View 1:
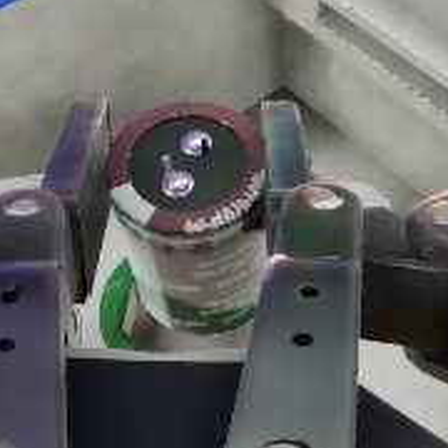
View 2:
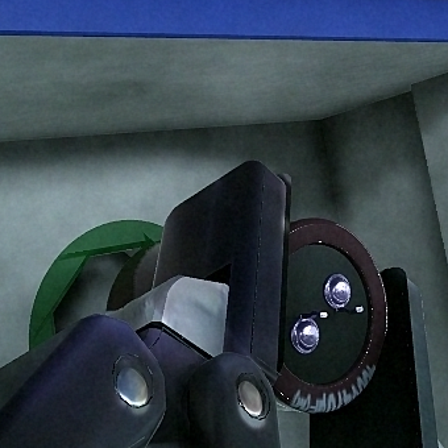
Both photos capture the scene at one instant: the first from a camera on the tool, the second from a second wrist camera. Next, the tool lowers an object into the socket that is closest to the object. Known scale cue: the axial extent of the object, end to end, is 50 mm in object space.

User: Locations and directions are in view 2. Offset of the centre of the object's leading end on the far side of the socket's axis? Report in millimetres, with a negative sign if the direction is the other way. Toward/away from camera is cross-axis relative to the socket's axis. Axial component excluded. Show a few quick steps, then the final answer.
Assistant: View 2: leading end at (171, 316), socket at (133, 329)
View 1: leading end at (205, 278), socket at (193, 307)
Let g be the gap along the axis, d the offset away from view 2's camera, and s the offset downward in view 2
s ≈ -2.0 mm
In view 2 it looks 7.4 mm out along the axis: 0.51 g + 0.86 d + 0.01 s = 7.4
In view 1 it looks 3.9 mm across the axis (right is positive): 0.94 d + 0.35 s = 3.9
Solving: g = 6.3 mm, d = 4.9 mm
Answer: 4.9
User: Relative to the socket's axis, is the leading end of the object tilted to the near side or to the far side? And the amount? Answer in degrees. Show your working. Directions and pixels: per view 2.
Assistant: If it were straight, the object would be seen about 33° from end-on
It's seen about 32° from end-on
Its back end leans 33 - 32 = 1° to the near side, so its leading end points to the far side
Answer: far side, 1°
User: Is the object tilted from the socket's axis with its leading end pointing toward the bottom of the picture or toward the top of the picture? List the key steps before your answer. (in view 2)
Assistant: Leading end at (171, 316)
50 mm back along its center line: (340, 312)
If it were straight, that would be at (342, 300)
The difference has a component of 11.8 px toward the bottom of the picture
At about 6.55 px/mm, that's 11.8 / 6.55 = 1.8 mm
Its back end leans asin(1.8 / 50) = 2° that way, so its leading end points toward the top of the picture
Answer: up
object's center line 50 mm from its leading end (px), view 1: (184, 149)
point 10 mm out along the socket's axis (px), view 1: (189, 286)
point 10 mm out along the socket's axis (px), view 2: (160, 327)
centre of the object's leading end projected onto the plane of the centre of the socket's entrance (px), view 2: (153, 317)
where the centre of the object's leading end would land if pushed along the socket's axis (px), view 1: (207, 291)
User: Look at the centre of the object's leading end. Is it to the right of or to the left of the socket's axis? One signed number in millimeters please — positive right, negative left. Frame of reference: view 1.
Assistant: 3.8
